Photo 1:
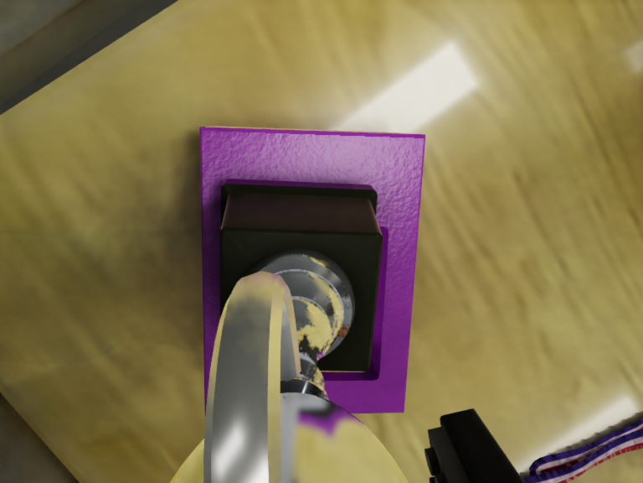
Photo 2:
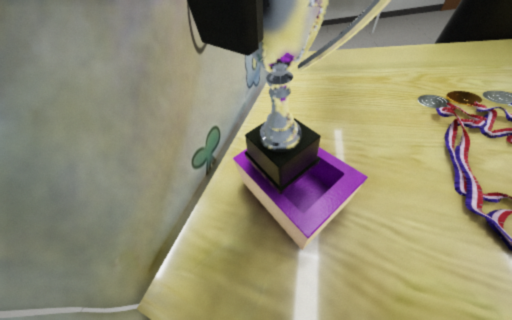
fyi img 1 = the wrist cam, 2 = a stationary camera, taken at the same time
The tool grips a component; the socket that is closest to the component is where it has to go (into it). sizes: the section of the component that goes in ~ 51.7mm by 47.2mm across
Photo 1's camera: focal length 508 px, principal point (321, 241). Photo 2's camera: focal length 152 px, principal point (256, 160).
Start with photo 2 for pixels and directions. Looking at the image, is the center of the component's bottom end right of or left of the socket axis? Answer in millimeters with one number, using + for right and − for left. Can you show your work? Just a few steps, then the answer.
Leading end at (280, 159), socket at (298, 171)
Gap along the axis ≈ 5.4 mm
Pushed straight in, it lands at (280, 163)
Its miss has a component of 18.2 px left
Scale that way ≈ 1.08 px/mm
Offset = 18.2 / 1.08 = 16.9 mm
So: -16.9

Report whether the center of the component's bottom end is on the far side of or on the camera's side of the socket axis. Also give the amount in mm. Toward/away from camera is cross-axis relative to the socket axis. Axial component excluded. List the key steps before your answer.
Photo 2: leading end at (280, 159), socket at (298, 171)
Photo 1: leading end at (296, 259), socket at (309, 306)
Let g be the gap along the axis, d the offset away from photo 2's camera, and s the offset to the right in photo 2
s ≈ -16.9 mm
In photo 2 it looks 8.8 mm out along the axis: 0.55 g + 0.83 d + 0.09 s = 8.8
In photo 1 it looks -15.9 mm out along the axis: 0.35 g - 0.49 d + 0.8 s = -15.9
Solving: g = 5.5 mm, d = 8.8 mm
So: Far side, 8.8 mm

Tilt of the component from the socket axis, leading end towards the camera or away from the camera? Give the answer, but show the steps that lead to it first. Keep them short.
If it were straight, the component would be seen about 38° from end-on
It's seen about 33° from end-on
Its back end leans 38 - 33 = 5° towards the camera, so its leading end points away from the camera
So: Away

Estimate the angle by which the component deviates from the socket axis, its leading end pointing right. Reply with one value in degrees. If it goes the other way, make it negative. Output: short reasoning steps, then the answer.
Leading end at (280, 159)
50 mm back along its center line: (282, 119)
If it were straight, that would be at (278, 116)
The difference has a component of 4.2 px right
At about 1.47 px/mm, that's 4.2 / 1.47 = 2.9 mm
Its back end leans asin(2.9 / 50) = 3° that way, so its leading end points left
So: -3
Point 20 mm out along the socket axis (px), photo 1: (313, 328)
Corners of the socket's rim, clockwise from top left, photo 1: (232, 223), (389, 226), (379, 380), (233, 382)
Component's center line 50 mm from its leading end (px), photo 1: (300, 332)
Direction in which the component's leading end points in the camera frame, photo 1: [-0.07, -0.31, 0.95]
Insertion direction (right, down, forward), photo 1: [-0.09, -0.22, 0.97]
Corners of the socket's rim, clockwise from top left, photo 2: (257, 169), (295, 141), (345, 173), (303, 214)
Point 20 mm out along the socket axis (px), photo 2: (300, 158)
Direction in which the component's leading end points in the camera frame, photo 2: [0.11, 0.55, 0.83]
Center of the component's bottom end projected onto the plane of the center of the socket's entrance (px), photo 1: (295, 255)

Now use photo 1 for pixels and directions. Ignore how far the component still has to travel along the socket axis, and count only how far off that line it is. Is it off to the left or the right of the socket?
left

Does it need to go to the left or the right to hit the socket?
right
